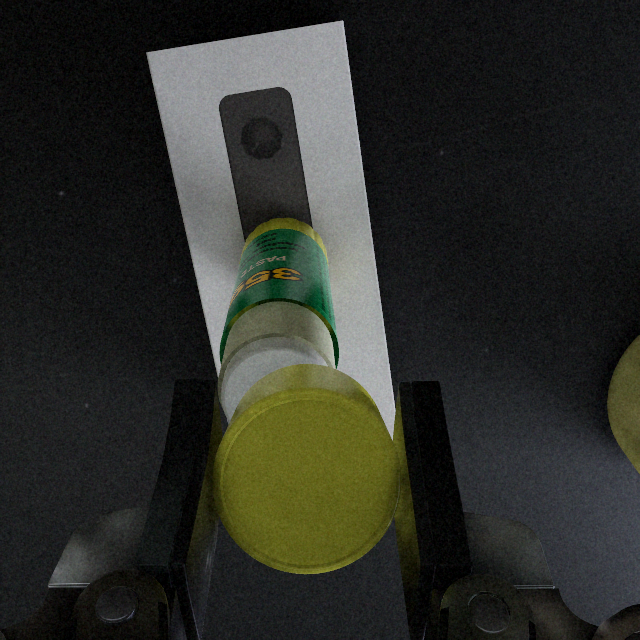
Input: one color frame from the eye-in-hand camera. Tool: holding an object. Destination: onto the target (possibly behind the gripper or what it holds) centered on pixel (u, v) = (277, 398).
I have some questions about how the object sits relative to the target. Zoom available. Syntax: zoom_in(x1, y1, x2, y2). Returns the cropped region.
zoom_in(110, 250, 470, 610)
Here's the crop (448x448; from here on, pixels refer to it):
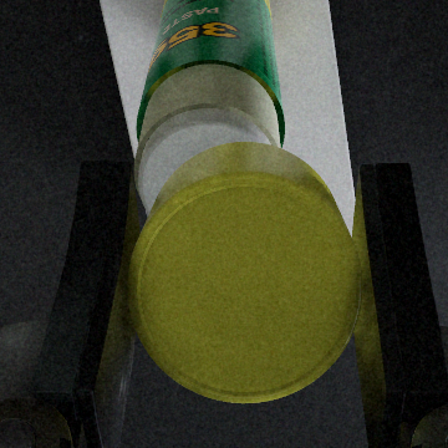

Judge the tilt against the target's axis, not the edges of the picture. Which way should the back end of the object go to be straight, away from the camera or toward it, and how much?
Away from the camera, 17 degrees.

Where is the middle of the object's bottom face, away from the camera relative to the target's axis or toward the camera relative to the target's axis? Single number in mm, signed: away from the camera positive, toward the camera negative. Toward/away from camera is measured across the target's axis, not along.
-1
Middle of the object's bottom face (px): [245, 237]
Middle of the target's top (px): [207, 184]
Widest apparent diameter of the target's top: 142 px
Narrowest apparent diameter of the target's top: 127 px
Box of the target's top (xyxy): [136, 119, 278, 247]
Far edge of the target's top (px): [207, 247]
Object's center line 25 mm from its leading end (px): [245, 281]
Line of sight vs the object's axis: 13 degrees
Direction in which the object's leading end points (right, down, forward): [-0.02, -0.07, 1.00]

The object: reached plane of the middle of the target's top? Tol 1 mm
No
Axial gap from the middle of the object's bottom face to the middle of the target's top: 21 mm
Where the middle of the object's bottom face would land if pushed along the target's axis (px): [243, 179]
